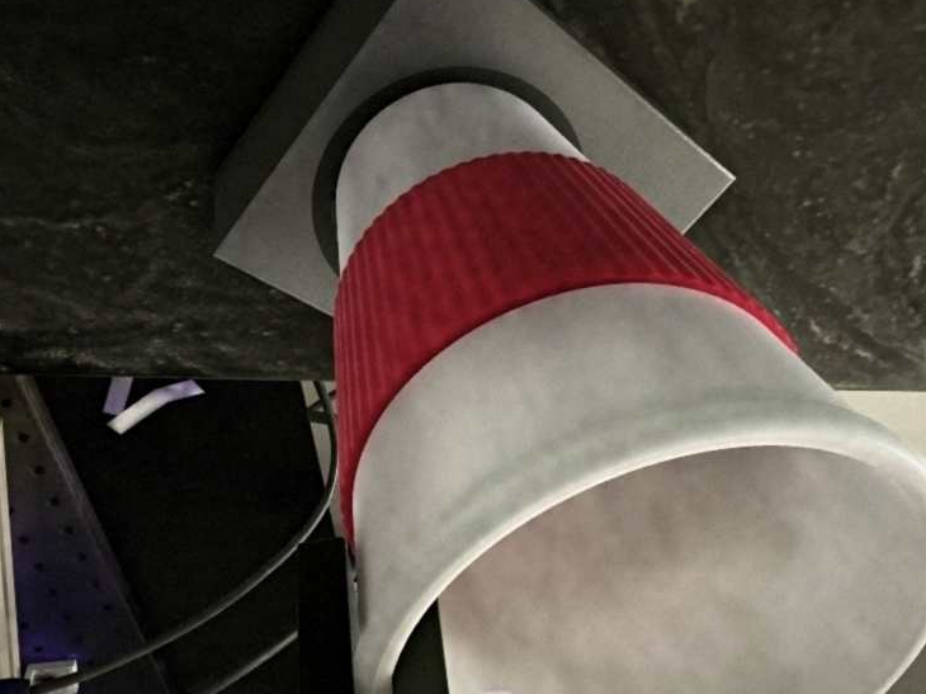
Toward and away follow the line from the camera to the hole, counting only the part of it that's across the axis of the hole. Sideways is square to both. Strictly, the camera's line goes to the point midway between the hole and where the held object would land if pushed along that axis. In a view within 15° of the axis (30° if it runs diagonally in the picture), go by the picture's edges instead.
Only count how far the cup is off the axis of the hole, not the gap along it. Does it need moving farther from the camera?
Yes.

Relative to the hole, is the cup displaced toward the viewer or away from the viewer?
Toward the viewer

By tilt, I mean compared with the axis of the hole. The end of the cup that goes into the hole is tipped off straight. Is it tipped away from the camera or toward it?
away

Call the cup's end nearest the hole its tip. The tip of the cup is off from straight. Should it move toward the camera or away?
toward

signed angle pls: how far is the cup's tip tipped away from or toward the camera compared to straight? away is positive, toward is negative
+2°
